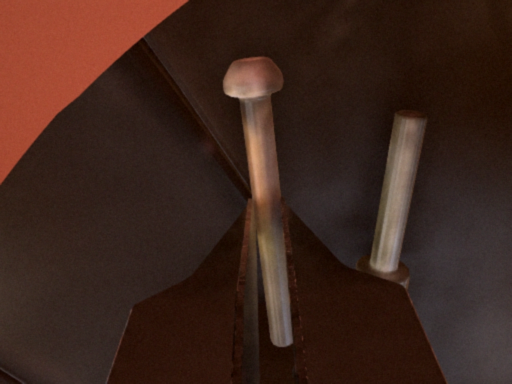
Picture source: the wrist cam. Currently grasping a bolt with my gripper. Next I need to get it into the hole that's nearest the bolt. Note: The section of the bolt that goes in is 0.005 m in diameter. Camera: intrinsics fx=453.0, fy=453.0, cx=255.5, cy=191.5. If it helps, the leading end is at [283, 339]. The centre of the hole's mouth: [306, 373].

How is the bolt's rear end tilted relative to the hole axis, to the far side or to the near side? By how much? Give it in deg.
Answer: 6° to the far side

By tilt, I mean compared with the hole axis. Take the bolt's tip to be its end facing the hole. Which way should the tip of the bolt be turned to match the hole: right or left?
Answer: Left

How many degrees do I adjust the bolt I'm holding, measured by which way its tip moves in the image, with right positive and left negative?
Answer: -9°

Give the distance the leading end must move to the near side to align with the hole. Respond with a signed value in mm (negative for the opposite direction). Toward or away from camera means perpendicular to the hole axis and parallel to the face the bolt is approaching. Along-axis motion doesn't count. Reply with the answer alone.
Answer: -3.2

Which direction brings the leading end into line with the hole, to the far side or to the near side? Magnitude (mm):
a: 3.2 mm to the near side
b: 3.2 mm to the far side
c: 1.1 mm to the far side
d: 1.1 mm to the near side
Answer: b
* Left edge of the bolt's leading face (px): [270, 339]
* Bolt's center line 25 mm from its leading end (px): [270, 227]
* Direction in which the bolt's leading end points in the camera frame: [0.12, 0.92, 0.37]
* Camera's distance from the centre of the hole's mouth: 10.7 cm
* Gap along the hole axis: 12.8 mm
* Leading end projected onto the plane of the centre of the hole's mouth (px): [280, 382]
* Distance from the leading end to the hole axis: 6.3 mm
